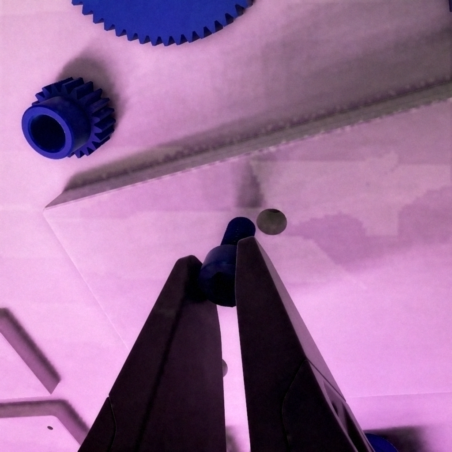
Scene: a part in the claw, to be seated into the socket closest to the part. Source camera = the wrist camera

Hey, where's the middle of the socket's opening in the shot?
(271, 222)
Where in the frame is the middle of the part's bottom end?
(241, 228)
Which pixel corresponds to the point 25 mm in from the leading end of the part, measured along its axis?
(225, 276)
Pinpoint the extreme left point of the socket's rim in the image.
(256, 218)
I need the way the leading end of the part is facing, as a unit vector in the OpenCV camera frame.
[0.19, -0.45, 0.87]
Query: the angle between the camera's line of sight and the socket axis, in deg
31°
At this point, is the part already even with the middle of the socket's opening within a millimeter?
no
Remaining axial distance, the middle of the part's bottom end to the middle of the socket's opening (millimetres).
5.3 mm
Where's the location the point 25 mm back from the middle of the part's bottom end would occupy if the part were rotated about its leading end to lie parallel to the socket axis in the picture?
(225, 283)
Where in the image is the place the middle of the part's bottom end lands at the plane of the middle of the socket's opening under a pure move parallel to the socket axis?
(244, 219)
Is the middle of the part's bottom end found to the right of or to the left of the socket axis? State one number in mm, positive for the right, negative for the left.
-8.2
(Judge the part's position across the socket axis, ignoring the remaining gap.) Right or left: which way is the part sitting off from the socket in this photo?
left
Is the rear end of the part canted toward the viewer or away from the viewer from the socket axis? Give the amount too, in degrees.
toward, 4°
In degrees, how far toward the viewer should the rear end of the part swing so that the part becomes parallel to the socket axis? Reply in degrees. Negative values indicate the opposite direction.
-4
